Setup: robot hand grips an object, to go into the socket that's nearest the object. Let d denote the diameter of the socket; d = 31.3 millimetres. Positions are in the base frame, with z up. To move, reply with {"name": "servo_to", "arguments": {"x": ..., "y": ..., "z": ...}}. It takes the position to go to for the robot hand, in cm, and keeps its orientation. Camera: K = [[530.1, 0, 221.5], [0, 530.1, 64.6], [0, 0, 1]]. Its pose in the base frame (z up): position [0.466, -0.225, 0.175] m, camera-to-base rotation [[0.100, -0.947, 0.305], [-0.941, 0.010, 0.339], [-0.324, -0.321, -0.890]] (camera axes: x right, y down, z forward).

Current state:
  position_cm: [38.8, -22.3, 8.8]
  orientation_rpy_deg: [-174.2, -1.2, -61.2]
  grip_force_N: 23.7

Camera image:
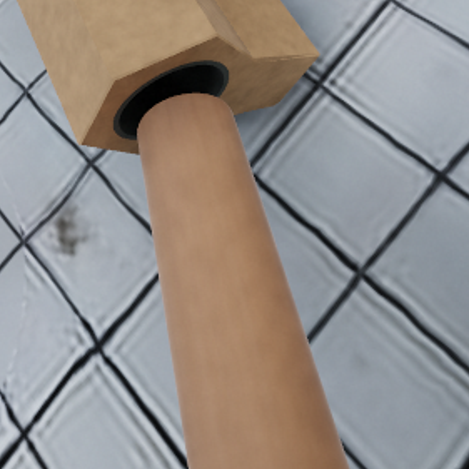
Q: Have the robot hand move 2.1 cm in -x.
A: {"name": "servo_to", "arguments": {"x": 36.7, "y": -22.3, "z": 8.8}}
